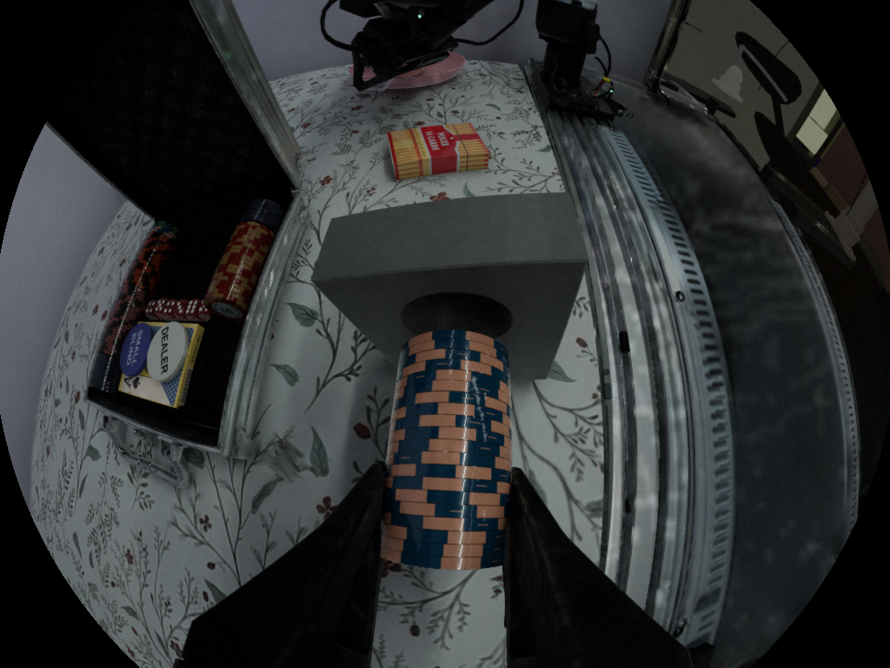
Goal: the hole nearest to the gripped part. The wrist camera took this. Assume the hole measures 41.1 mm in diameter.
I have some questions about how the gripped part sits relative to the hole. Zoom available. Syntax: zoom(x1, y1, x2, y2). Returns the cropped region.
zoom(290, 200, 710, 620)
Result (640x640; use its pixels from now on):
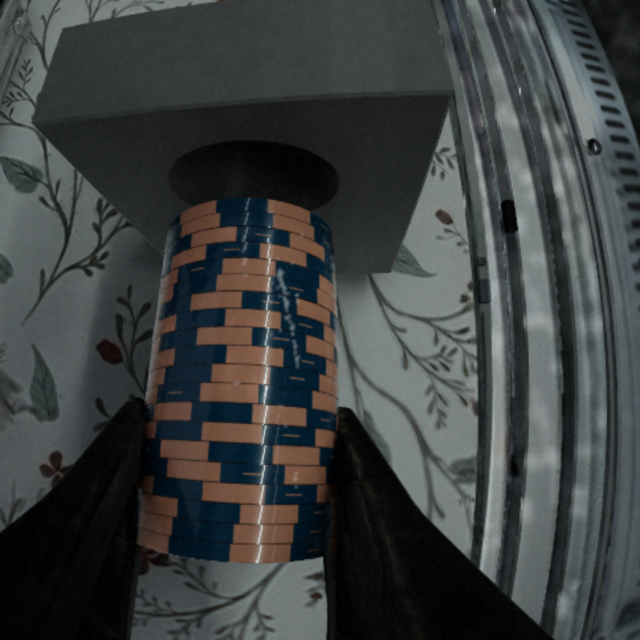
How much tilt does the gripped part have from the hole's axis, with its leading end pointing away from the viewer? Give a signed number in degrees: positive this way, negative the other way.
+9
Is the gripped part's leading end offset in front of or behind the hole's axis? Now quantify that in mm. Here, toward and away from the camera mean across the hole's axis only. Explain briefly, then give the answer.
Leading end at [250, 243], hole at [253, 186]
Gap along the axis ≈ 12.5 mm
Pushed straight in, it lands at [252, 195]
Its miss has a component of 9.9 px away from the viewer
Scale that way ≈ 1.79 px/mm
Offset = 9.9 / 1.79 = 5.5 mm
Answer: behind, 5.5 mm
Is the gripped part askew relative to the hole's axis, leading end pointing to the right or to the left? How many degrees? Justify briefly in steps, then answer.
Leading end at [250, 243]
50 mm back along its center line: [239, 459]
If it were straight, that would be at [240, 458]
The difference has a component of 1.4 px to the left
At about 4.8 px/mm, that's 1.4 / 4.8 = 0.3 mm
Its tail end leans asin(0.3 / 50) = 0° that way
Answer: 0°
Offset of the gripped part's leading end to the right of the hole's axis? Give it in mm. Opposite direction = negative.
-0.2
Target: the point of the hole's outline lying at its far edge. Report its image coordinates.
[252, 219]
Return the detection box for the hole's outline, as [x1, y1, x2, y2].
[168, 140, 339, 219]
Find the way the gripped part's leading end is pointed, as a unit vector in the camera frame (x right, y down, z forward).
[0.06, -0.84, 0.54]
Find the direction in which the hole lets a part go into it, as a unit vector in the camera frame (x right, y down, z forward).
[0.05, -0.91, 0.41]
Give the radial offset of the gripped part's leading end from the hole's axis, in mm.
5.5 mm
